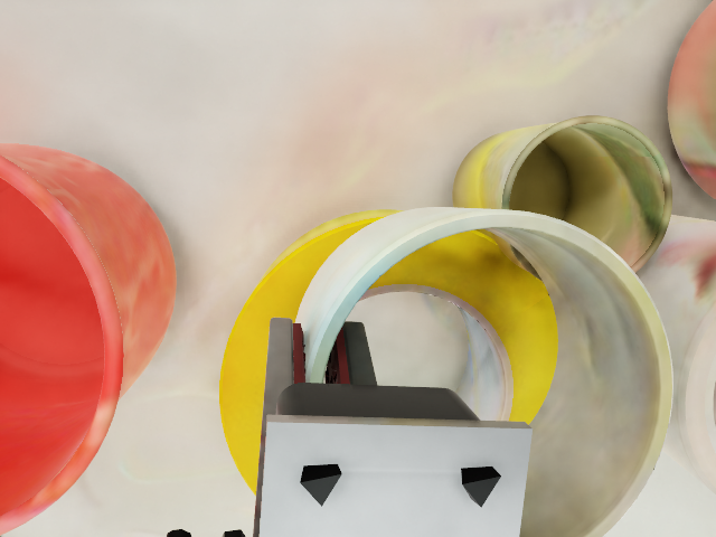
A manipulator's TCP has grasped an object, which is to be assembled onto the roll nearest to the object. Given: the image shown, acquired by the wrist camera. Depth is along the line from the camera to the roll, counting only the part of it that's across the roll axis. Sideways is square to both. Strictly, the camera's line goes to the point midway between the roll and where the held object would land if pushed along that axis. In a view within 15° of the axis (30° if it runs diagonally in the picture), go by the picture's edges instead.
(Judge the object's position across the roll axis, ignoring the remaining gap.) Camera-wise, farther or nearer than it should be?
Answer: Nearer
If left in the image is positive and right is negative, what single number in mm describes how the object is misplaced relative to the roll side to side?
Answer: -17 mm
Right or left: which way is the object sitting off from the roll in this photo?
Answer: right
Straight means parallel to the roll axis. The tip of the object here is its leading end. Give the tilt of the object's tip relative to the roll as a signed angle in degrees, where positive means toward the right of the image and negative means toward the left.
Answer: -5°
